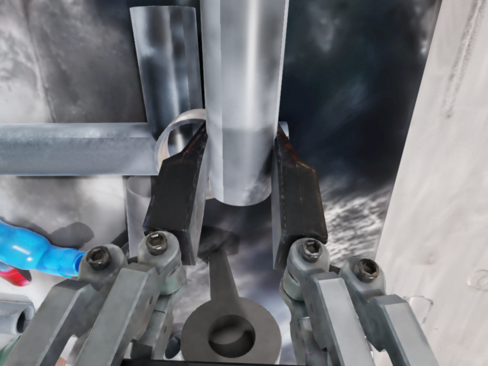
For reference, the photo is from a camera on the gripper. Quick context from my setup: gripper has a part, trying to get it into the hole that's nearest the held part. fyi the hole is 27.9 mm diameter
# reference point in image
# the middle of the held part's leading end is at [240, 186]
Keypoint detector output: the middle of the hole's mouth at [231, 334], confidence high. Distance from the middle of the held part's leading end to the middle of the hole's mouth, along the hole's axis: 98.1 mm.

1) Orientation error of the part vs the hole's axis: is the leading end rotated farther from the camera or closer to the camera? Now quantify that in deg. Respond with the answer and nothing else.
7° farther
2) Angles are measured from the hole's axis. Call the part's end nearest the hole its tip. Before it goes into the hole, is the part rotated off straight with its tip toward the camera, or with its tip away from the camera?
It's rotated with its tip away from the camera.
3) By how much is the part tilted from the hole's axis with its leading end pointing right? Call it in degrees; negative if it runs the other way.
2
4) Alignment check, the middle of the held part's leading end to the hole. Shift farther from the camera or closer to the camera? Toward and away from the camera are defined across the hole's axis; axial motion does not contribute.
farther
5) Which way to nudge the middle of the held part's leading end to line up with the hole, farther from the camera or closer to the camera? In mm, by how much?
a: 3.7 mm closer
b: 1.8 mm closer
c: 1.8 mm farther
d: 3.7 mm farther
c
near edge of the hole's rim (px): [230, 357]
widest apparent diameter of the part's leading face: 62 px
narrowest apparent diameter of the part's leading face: 36 px
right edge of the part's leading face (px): [271, 187]
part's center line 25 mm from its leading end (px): [241, 133]
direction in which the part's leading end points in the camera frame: [-0.02, 0.83, 0.56]
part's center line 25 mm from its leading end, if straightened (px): [243, 130]
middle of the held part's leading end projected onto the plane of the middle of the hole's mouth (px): [232, 337]
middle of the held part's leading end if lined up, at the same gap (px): [239, 185]
